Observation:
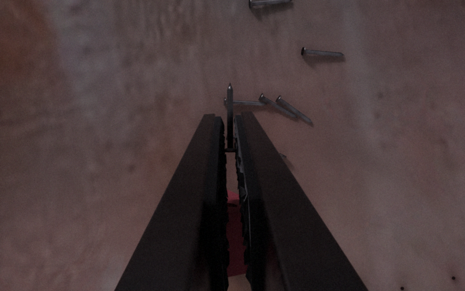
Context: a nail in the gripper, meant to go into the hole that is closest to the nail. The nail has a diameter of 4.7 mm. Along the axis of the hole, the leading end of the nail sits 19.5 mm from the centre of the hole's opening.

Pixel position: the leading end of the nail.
(230, 151)
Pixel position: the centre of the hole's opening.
(230, 204)
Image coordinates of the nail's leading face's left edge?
(223, 151)
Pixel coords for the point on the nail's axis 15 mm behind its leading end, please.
(230, 108)
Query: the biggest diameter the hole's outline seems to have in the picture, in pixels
15
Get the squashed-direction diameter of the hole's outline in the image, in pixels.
4
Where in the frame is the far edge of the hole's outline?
(230, 203)
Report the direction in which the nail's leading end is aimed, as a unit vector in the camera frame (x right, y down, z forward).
[0.00, 1.00, 0.09]
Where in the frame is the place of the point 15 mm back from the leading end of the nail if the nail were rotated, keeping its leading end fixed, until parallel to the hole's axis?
(235, 109)
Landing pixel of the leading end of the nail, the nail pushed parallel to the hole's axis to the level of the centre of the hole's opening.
(222, 206)
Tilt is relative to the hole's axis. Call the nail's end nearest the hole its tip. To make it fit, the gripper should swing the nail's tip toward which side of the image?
Left
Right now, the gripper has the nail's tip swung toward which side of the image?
Right
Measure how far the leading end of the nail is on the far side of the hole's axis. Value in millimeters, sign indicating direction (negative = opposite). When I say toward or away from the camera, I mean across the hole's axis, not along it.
-3.1
